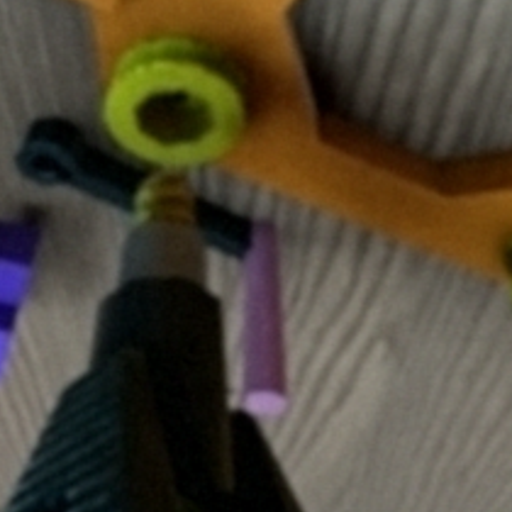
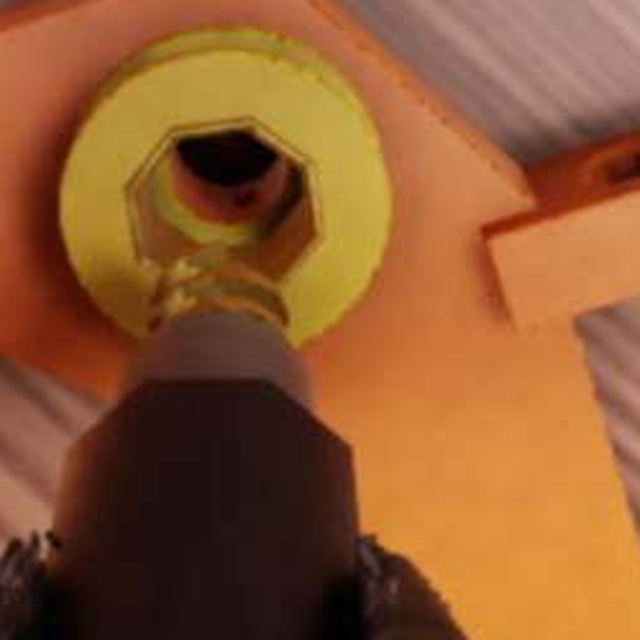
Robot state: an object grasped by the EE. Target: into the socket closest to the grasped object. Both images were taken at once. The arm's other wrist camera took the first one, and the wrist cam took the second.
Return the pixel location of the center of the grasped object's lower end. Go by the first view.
(165, 185)

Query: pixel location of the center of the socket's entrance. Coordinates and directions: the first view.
(173, 119)

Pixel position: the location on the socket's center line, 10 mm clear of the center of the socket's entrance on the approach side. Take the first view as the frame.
(169, 151)

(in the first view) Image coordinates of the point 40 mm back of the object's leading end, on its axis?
(157, 396)

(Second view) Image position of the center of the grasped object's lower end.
(219, 294)

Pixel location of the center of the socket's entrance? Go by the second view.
(224, 213)

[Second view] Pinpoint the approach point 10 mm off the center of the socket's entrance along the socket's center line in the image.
(223, 251)

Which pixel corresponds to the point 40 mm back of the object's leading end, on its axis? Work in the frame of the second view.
(205, 615)

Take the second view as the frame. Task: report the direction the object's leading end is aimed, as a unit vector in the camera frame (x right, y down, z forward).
[0.00, -0.41, 0.91]

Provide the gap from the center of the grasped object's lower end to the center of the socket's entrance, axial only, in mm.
19.2 mm

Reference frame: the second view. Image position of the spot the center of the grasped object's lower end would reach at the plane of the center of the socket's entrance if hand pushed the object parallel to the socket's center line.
(222, 216)

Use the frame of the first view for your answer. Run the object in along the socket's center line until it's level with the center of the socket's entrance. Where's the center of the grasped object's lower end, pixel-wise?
(175, 119)

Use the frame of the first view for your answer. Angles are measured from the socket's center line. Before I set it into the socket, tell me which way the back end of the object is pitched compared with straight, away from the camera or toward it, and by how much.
Toward the camera by 5.2°

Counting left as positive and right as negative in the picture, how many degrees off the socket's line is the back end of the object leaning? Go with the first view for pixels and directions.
-4.8°

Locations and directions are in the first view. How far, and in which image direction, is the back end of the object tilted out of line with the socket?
4.8° to the right
